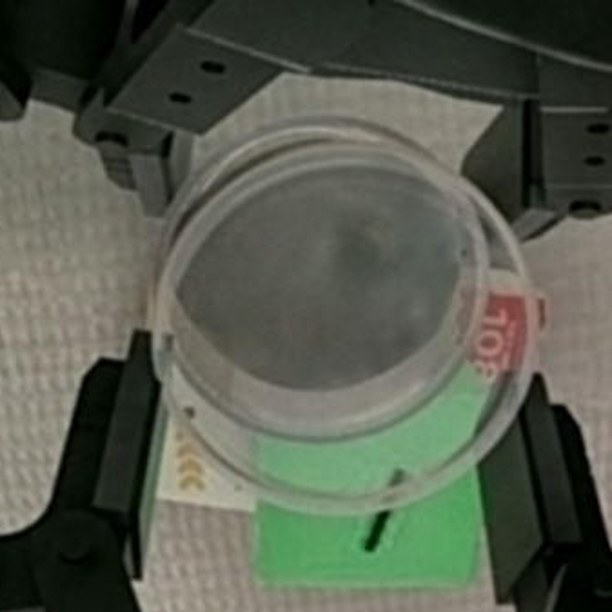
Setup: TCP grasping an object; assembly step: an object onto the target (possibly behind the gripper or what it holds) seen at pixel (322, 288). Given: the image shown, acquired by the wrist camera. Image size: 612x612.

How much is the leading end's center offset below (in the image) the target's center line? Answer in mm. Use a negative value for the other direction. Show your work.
Leading end at x=346, y=332, target at x=322, y=288
Gap along the axis ≈ 7.4 mm
Pushed straight on, it lands at x=342, y=321
Its miss has a component of 33.3 px toward the bottom of the picture
Scale that way ≈ 5.63 px/mm
Offset = 33.3 / 5.63 = 5.9 mm
=> 5.9
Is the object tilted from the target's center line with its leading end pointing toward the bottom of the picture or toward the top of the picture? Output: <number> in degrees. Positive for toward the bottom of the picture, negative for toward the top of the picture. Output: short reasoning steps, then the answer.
Leading end at x=346, y=332
10 mm back along its center line: x=354, y=354
If it were straight, that would be at x=352, y=351
The difference has a component of 2.9 px toward the bottom of the picture
At about 6.23 px/mm, that's 2.9 / 6.23 = 0.5 mm
Its tail end leans asin(0.5 / 10) = 3° that way, so its leading end points toward the top of the picture
=> -3
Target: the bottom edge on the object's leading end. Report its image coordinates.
x=345, y=499
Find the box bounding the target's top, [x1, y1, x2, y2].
[150, 114, 491, 447]
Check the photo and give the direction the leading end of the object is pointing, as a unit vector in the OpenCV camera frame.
[-0.12, -0.15, 0.98]
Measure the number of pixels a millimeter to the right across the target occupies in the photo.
5.9
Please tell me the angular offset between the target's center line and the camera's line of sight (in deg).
14°
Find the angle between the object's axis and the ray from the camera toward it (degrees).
20°
